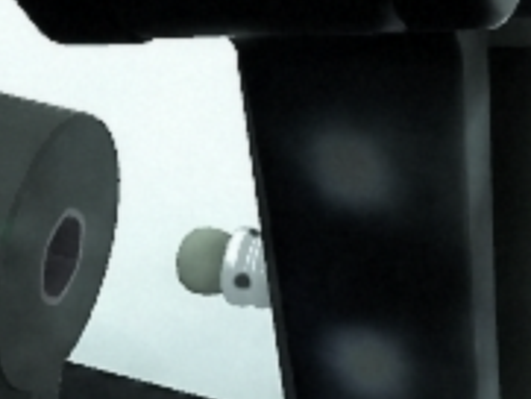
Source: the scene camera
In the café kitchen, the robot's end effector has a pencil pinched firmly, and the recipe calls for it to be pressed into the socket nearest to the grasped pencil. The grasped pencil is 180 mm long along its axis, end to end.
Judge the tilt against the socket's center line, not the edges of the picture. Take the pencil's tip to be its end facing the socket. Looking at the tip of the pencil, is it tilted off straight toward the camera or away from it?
Away

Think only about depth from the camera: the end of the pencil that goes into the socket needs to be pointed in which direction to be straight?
Toward the camera

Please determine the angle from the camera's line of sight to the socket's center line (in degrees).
68.7 deg

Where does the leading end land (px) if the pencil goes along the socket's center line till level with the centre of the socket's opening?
(63, 226)

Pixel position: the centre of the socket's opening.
(62, 257)

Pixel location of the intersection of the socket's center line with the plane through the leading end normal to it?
(175, 288)

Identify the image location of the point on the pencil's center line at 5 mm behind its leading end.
(230, 264)

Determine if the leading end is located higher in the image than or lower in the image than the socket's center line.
higher

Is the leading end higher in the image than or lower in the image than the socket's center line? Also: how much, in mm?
higher, 2.8 mm

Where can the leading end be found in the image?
(178, 257)

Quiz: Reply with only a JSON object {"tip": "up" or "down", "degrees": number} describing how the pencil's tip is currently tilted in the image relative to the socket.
{"tip": "down", "degrees": 6.1}

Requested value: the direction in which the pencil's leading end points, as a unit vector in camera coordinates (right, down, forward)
[-0.89, -0.19, 0.42]
